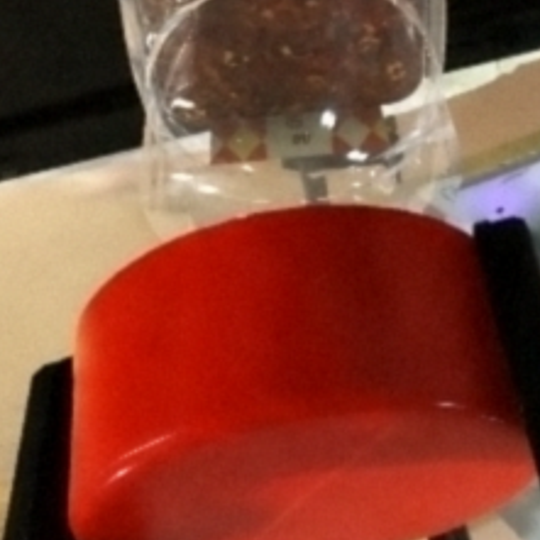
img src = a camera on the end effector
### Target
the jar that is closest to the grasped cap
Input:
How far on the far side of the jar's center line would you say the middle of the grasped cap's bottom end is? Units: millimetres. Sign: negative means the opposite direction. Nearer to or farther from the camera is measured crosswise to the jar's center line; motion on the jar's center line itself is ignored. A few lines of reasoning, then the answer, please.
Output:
Leading end at (295, 325), jar at (304, 188)
Gap along the axis ≈ 24.5 mm
Pushed straight on, it lands at (284, 188)
Its miss has a component of 1.9 px to the near side
Scale that way ≈ 4.48 px/mm
Offset = 1.9 / 4.48 = 0.4 mm
Answer: -0.4

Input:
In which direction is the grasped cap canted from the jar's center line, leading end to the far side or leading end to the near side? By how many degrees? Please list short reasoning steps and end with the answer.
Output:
If it were straight, the grasped cap would be seen about 55° from end-on
It's seen about 64° from end-on
Its rear end leans 64 - 55 = 9° to the far side, so its leading end points to the near side
Answer: 9° to the near side

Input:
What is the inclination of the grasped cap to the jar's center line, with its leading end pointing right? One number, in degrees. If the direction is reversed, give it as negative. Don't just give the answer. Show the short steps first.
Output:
Leading end at (295, 325)
20 mm back along its center line: (317, 487)
If it were straight, that would be at (307, 478)
The difference has a component of 8.4 px right
At about 8.76 px/mm, that's 8.4 / 8.76 = 1.0 mm
Its rear end leans asin(1.0 / 20) = 3° that way, so its leading end points left
Answer: -3
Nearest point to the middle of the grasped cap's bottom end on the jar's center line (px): (318, 324)
